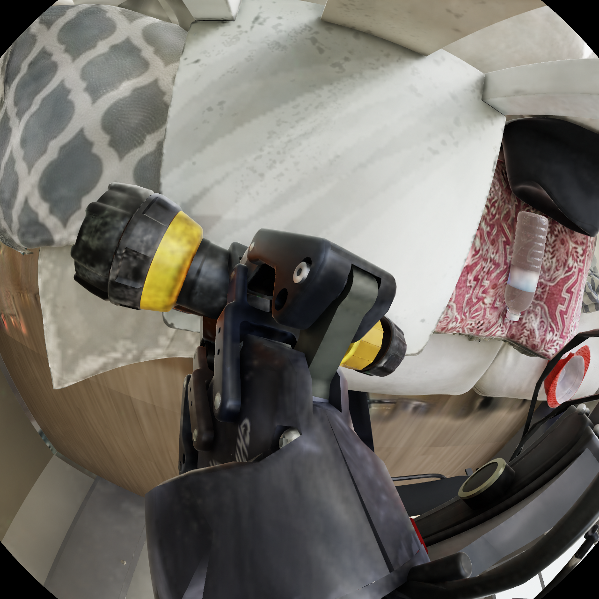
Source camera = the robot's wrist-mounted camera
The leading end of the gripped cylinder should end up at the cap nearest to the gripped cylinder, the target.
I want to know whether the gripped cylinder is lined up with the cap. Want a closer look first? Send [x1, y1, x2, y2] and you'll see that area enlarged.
[120, 130, 480, 490]
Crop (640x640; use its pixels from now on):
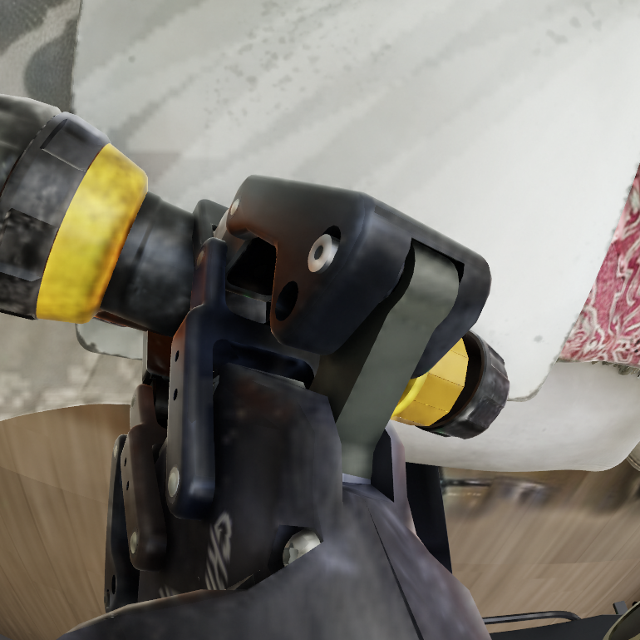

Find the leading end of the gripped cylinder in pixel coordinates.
[429, 375]

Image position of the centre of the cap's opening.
[441, 376]

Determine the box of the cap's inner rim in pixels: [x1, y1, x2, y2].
[405, 331, 480, 424]

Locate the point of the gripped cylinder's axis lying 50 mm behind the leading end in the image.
[335, 338]

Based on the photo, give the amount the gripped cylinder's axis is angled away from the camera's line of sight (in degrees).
50°

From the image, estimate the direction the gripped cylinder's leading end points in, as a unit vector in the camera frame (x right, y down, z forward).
[0.84, 0.36, 0.41]

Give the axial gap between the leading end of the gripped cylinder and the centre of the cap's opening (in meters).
0.0136 m

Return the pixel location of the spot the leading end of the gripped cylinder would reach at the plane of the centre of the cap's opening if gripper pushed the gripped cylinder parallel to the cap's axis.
[448, 387]

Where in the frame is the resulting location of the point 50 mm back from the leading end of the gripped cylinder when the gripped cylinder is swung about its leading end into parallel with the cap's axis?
[342, 324]

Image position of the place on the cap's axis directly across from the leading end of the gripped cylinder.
[421, 365]

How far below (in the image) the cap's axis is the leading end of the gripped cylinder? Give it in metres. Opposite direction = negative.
0.0025

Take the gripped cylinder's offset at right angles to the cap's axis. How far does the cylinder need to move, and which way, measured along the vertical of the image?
2.5 mm toward the top

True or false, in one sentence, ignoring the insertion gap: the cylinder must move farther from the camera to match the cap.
True, it must move farther from the camera.

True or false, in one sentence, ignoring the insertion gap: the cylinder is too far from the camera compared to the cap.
False, it is not too far from the camera.

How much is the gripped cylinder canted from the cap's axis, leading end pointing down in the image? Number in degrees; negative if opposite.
-7

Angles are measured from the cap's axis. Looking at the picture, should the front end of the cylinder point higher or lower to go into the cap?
lower
